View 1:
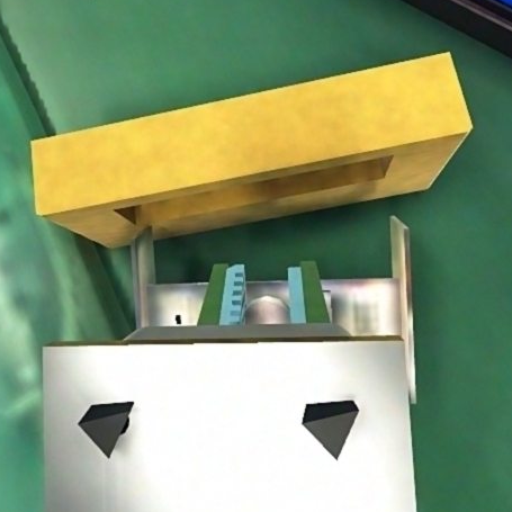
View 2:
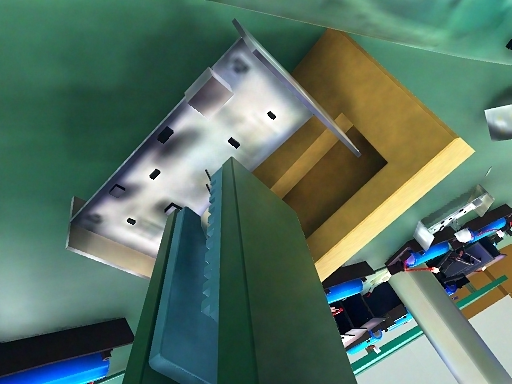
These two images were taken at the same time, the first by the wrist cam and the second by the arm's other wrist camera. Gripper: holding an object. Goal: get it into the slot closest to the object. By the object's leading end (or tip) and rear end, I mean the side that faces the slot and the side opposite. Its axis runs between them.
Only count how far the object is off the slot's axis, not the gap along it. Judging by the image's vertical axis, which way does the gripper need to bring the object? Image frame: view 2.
Down
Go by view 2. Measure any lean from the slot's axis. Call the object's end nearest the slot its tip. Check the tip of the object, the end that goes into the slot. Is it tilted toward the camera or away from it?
Toward the camera
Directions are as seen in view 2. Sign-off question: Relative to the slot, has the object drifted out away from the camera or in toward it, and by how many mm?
Out away from the camera, 3 mm
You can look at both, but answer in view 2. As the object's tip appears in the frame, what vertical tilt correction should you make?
Tip tilted up
